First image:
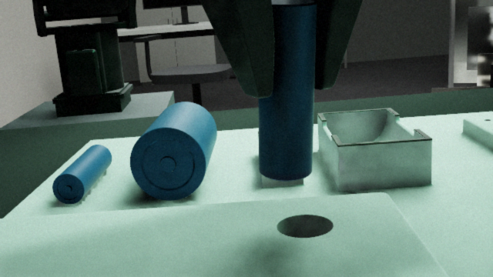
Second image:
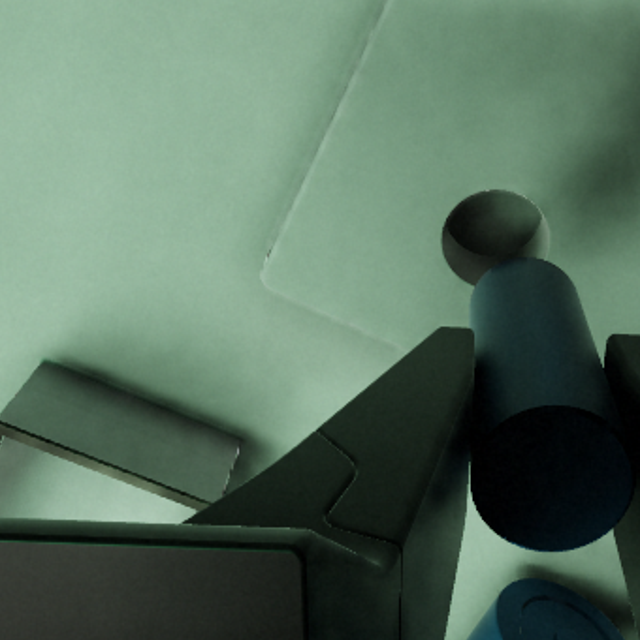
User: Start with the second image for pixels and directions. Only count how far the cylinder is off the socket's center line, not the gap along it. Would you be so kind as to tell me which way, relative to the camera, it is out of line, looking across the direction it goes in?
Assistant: Away from the camera
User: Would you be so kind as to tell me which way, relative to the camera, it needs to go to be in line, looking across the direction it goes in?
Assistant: Toward the camera
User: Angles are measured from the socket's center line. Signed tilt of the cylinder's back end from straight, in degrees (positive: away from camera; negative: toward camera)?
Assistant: -6°
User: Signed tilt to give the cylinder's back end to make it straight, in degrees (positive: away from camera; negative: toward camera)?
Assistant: +6°
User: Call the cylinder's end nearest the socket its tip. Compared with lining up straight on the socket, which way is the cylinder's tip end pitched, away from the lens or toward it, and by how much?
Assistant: Away from the lens, 6°
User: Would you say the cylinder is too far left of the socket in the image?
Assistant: No
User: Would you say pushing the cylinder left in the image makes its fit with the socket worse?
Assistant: No
